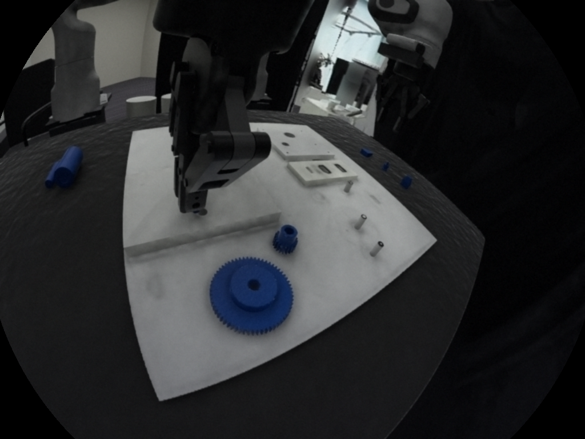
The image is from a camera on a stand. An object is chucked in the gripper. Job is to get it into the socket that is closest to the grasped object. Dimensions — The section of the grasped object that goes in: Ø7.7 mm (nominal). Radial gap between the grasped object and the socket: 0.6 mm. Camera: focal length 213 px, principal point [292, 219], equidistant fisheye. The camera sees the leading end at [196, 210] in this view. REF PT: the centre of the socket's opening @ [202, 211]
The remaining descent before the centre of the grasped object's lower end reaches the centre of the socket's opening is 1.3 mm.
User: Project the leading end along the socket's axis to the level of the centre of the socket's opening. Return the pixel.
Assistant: [196, 211]

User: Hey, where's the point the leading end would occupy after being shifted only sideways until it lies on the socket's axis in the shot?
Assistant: [202, 210]

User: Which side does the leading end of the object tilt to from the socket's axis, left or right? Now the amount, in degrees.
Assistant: Can't tell exactly from this view: somewhere between 3 degrees left and 35 degrees right. I'd look again from closer, or from another side.

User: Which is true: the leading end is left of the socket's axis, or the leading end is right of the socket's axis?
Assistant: left

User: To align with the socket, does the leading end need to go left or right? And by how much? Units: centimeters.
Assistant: 0.58 cm right

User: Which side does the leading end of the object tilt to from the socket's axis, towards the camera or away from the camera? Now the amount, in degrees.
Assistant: Unclear from this view: somewhere between 6 degrees towards and 32 degrees away. A closer look or another angle would help.
